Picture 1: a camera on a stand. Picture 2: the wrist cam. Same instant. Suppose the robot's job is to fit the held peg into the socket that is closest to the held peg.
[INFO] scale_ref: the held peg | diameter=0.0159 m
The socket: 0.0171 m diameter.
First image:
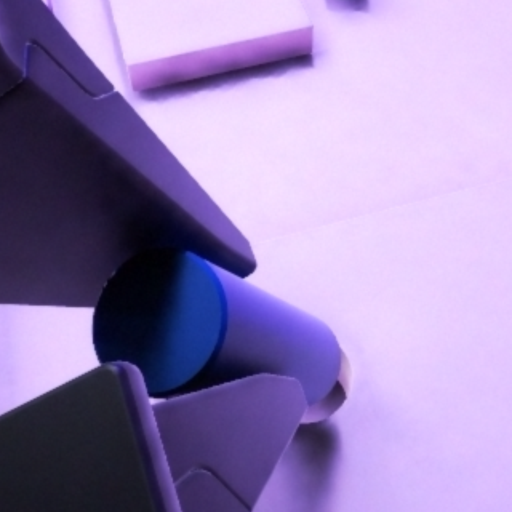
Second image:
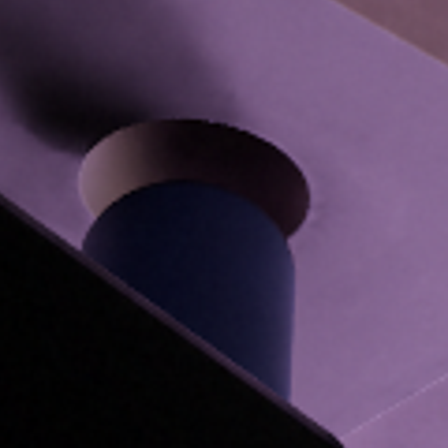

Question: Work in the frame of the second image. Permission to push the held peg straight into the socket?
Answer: No. Swing the held peg's rear end 26° further from the camera, pivoting on its leading end. Move the held peg 2 mm further from the camera. Then slide it straight in.
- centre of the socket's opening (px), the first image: (303, 375)
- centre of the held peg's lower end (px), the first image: (295, 360)
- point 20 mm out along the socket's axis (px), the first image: (303, 321)
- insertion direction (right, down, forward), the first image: [0.02, 0.58, 0.81]
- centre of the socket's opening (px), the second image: (193, 193)
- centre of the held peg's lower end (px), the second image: (186, 274)
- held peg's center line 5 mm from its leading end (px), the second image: (182, 308)
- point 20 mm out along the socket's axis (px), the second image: (165, 417)
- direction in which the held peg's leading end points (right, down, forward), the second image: [0.10, -0.48, 0.87]
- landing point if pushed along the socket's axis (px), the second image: (198, 179)
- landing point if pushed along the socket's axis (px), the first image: (295, 381)
